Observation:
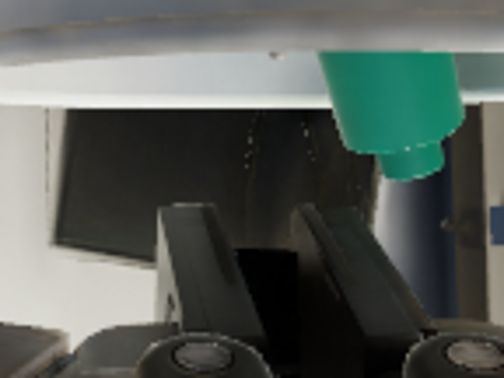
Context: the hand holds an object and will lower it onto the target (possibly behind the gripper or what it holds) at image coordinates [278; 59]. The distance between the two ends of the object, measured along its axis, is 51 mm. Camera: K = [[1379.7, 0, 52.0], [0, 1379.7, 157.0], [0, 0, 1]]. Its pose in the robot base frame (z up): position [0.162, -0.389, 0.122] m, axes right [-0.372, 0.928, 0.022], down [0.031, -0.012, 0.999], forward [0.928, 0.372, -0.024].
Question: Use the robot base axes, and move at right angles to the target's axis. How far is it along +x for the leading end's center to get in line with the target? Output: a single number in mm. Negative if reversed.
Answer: 5.9

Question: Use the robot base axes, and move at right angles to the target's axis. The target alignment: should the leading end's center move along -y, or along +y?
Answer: +y

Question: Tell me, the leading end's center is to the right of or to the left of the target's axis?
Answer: Left

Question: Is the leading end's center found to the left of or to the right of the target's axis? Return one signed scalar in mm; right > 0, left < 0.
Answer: -3.8

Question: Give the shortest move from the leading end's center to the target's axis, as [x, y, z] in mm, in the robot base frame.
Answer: [5.9, 7.9, 0.0]

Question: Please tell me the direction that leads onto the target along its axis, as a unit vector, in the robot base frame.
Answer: [0.00, 0.00, -1.00]

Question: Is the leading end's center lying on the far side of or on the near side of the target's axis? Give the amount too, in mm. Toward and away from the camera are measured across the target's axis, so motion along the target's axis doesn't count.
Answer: Hard to tell from this view: somewhere between 18.0 mm to the near side and 2.0 mm to the far side. A closer look or another angle would help.

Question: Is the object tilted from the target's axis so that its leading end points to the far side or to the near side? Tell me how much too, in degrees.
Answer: 0 deg
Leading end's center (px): [252, 250]
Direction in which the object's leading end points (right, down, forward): [-0.01, -1.00, 0.03]
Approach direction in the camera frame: [-0.02, -1.00, 0.02]
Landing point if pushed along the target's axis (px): [247, 54]
